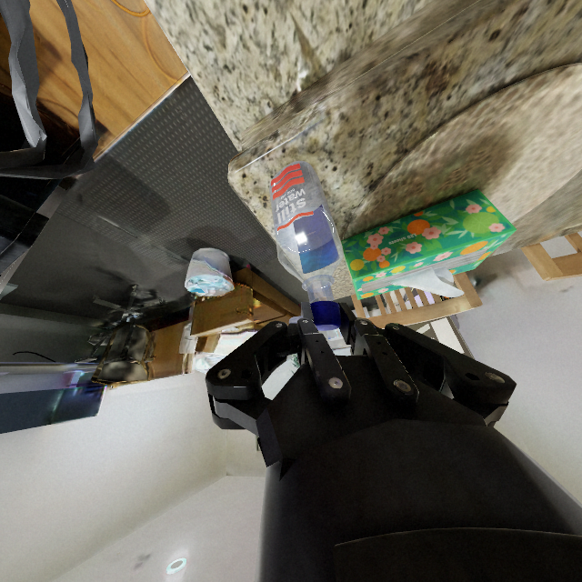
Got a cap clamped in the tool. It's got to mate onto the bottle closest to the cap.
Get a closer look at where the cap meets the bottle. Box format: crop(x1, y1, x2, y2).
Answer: crop(270, 270, 370, 370)
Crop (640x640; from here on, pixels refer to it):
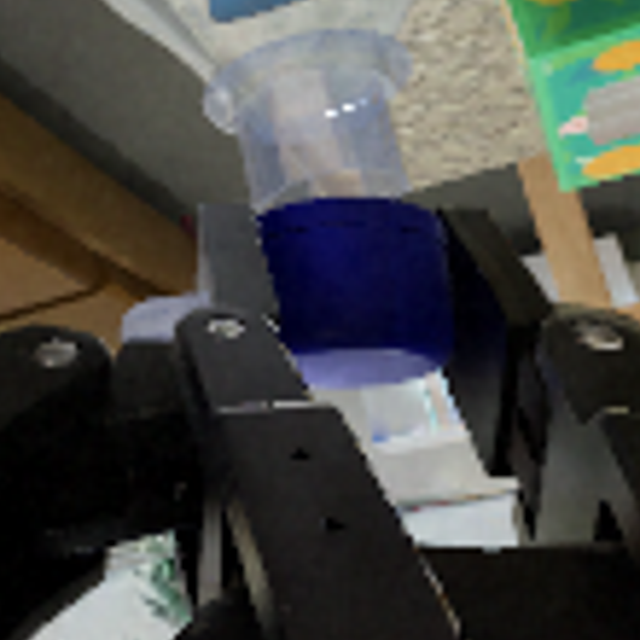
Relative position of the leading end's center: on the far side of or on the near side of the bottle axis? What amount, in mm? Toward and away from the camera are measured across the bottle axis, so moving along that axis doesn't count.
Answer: Hard to tell from this view: probably between 6.0 mm to the near side and 5.0 mm to the far side. I'd look again from closer, or from another side.
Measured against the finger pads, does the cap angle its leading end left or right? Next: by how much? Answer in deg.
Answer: 1 deg right
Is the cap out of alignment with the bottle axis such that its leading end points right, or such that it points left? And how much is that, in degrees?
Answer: 9 deg right
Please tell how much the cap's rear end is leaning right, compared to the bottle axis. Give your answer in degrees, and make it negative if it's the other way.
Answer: -9
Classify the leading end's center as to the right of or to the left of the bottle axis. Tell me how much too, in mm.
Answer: 0.1 mm right
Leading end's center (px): [341, 232]
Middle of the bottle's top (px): [332, 198]
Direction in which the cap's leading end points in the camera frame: [0.02, -0.90, 0.43]
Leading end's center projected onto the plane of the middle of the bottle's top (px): [335, 204]
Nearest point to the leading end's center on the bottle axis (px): [339, 226]
